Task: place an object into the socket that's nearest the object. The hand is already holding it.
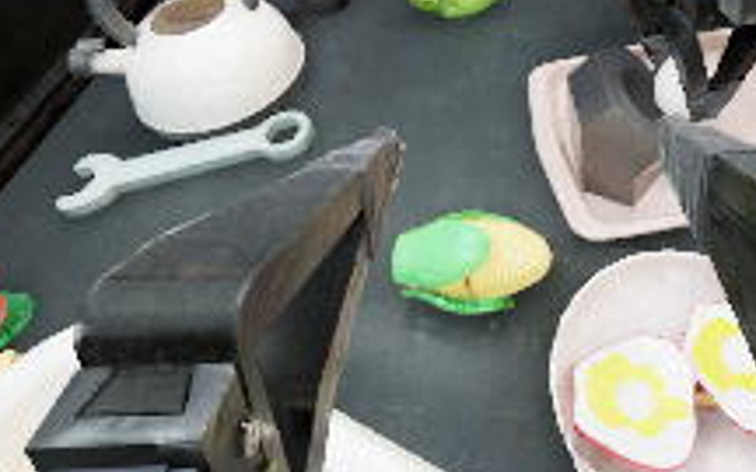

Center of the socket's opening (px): [646, 96]
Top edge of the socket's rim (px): [624, 68]
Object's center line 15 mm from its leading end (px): [682, 92]
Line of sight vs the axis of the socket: 66.0°
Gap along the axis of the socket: 4.1 mm
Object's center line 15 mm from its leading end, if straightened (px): [680, 93]
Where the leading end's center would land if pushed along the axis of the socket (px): [655, 112]

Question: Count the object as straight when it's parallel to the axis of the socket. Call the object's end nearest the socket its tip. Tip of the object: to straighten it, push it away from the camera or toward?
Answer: Away

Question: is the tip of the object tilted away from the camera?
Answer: no

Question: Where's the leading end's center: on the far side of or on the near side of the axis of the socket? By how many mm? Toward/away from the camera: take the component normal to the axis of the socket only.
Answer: Hard to tell from this view: somewhere between 22.0 mm to the near side and 1.0 mm to the near side. I'd look again from closer, or from another side.

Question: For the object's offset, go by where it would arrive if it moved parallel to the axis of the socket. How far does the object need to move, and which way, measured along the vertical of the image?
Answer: 10.1 mm toward the top
